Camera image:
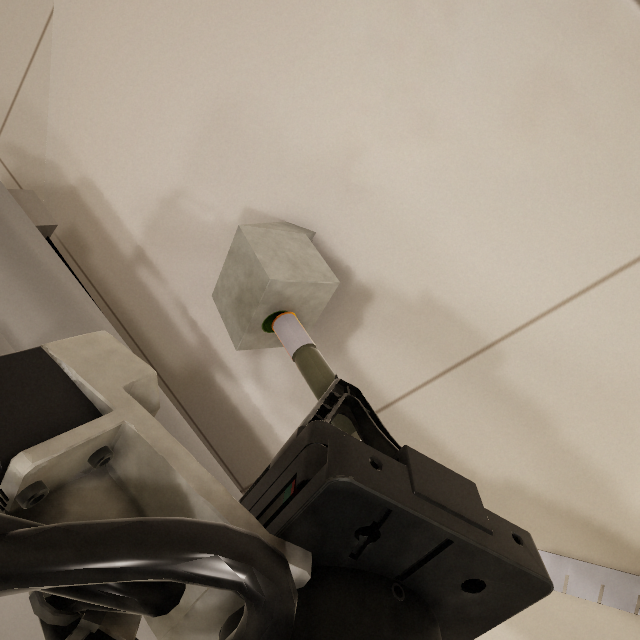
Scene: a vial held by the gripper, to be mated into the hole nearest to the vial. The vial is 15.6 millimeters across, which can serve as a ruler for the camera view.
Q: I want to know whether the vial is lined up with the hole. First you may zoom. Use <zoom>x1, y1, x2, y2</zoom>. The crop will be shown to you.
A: <zoom>230, 280, 350, 400</zoom>
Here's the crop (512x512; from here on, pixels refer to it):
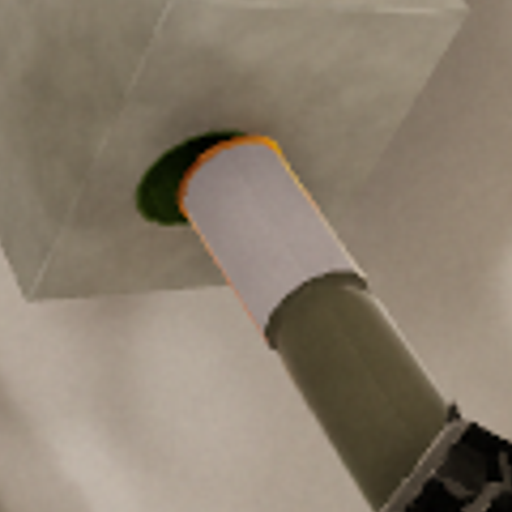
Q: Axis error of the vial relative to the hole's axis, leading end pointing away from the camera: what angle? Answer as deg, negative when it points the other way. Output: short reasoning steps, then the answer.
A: Leading end at (230, 179)
30 mm back along its center line: (333, 337)
If it were straight, that would be at (326, 351)
The difference has a component of 8.0 px towards the camera
At about 3.79 px/mm, that's 8.0 / 3.79 = 2.1 mm
Its back end leans asin(2.1 / 30) = 4° that way, so its leading end points away from the camera
=> +4
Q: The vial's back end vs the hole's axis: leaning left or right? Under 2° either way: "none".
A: Right
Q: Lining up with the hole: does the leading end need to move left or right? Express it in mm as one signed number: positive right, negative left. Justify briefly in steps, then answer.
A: Leading end at (230, 179), hole at (199, 178)
Gap along the axis ≈ 1.7 mm
Pushed straight in, it lands at (225, 171)
Its miss has a component of 26.9 px right
Scale that way ≈ 7.41 px/mm
Offset = 26.9 / 7.41 = 3.6 mm
=> -3.6
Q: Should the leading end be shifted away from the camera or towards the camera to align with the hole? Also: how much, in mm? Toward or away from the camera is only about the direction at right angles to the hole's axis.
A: Towards, 1.3 mm
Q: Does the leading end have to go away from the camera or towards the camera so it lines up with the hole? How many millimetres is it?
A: Towards, 1.3 mm
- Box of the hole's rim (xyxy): [139, 133, 257, 222]
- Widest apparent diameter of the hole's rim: 129 px
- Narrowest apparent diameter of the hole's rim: 73 px
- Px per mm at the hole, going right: 7.4
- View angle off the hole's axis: 55°
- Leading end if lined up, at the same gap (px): (204, 187)
